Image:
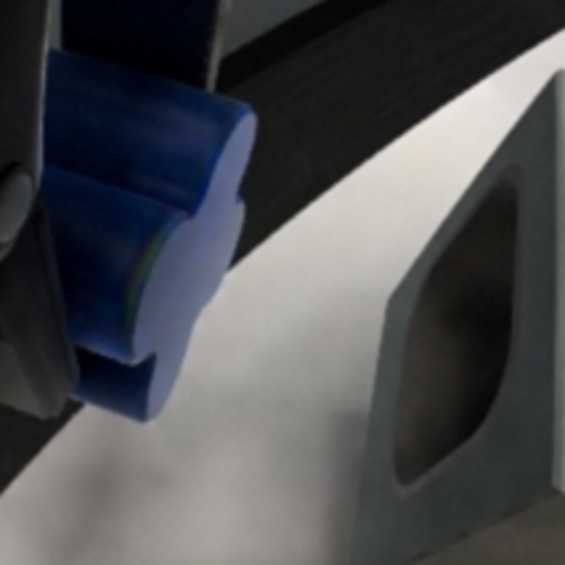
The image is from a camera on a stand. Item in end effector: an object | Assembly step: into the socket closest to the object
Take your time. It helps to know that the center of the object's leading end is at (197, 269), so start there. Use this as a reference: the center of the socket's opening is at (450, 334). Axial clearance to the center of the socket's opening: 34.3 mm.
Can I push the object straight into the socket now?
Not yet. Swing the object's rear end 3° toward the bottom of the picture and 9° to the near side, pivoting on its leading end. Shift the object 1 mm toward the top of the picture and 2 mm to the near side. Then slide it straight in.
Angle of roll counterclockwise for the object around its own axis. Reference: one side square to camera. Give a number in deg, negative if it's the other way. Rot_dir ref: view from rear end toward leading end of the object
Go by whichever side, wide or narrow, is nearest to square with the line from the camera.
32
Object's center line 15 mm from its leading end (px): (96, 235)
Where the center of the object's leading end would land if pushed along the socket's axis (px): (443, 341)
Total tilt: 10°
